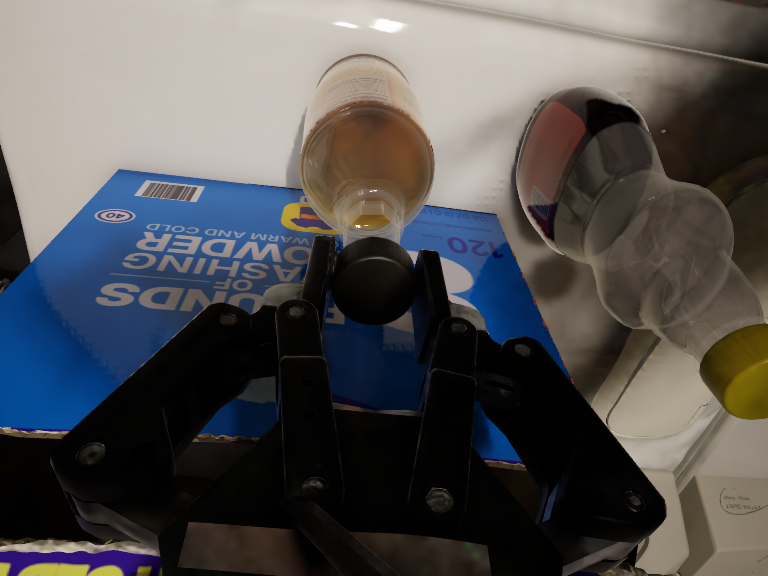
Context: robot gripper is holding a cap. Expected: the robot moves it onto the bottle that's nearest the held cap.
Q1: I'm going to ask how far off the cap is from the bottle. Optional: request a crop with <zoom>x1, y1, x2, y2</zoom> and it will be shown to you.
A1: <zoom>280, 190, 450, 360</zoom>
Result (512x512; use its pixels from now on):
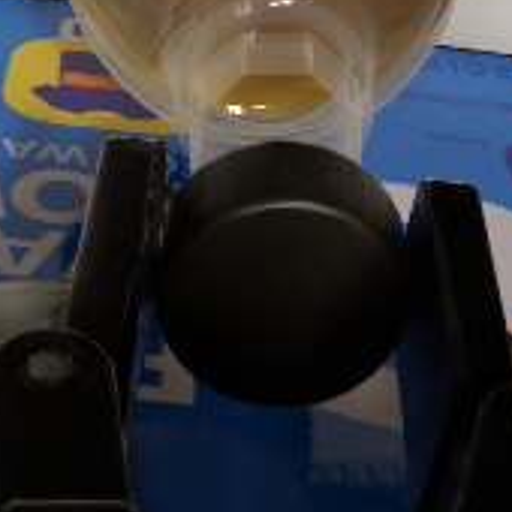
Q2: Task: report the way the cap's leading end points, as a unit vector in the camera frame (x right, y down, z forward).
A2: [-0.04, -0.52, 0.85]
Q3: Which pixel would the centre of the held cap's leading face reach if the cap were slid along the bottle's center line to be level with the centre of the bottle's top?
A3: (275, 143)
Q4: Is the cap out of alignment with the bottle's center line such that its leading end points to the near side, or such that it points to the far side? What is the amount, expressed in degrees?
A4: Far side, 4 degrees
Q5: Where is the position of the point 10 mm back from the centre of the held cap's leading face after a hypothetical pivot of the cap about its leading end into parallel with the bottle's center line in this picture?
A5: (283, 299)
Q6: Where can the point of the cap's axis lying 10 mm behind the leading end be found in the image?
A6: (283, 294)
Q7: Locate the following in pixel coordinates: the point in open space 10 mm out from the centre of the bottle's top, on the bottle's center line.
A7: (278, 181)
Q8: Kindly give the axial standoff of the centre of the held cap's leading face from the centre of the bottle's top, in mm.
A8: 26.4 mm
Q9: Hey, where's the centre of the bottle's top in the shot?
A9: (276, 142)
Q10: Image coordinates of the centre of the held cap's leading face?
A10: (281, 251)
